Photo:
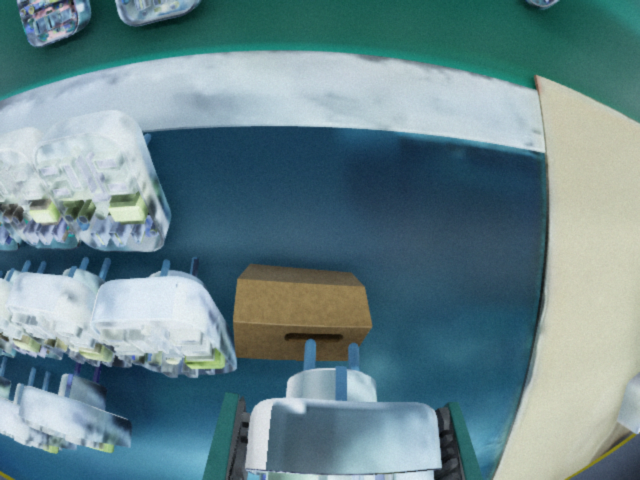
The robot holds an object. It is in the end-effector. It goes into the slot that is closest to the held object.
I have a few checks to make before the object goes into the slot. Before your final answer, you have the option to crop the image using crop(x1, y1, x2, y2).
crop(240, 260, 460, 480)
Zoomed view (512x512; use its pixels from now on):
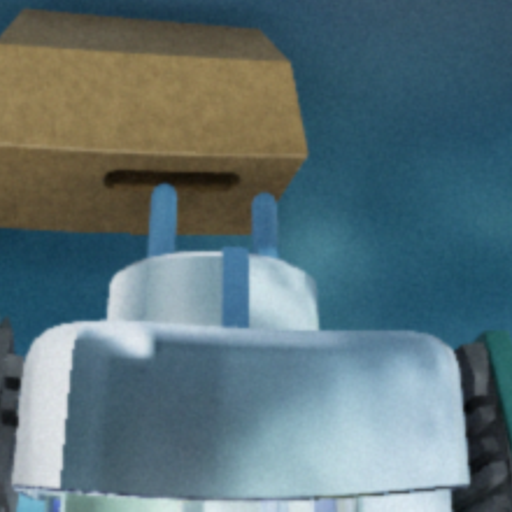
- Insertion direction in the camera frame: [-0.07, -0.71, 0.70]
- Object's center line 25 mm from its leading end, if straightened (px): [228, 315]
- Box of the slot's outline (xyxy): [102, 169, 241, 192]
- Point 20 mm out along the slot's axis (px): [179, 277]
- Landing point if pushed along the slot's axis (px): [213, 172]
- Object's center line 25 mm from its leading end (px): [213, 316]
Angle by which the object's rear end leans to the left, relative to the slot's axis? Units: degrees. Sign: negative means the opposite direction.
6
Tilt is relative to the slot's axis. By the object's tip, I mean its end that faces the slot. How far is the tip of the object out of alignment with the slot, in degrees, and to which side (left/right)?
6 degrees, right
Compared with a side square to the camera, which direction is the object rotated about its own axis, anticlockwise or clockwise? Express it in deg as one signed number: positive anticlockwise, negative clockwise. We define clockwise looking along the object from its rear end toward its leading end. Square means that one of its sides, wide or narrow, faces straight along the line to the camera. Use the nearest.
-11
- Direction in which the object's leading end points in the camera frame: [0.03, -0.71, 0.70]
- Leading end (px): [215, 190]
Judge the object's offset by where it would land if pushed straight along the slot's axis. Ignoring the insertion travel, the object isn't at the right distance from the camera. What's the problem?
It's too close to the camera.
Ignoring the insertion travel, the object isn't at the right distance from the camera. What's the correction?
Move it farther from the camera.
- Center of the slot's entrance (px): [172, 181]
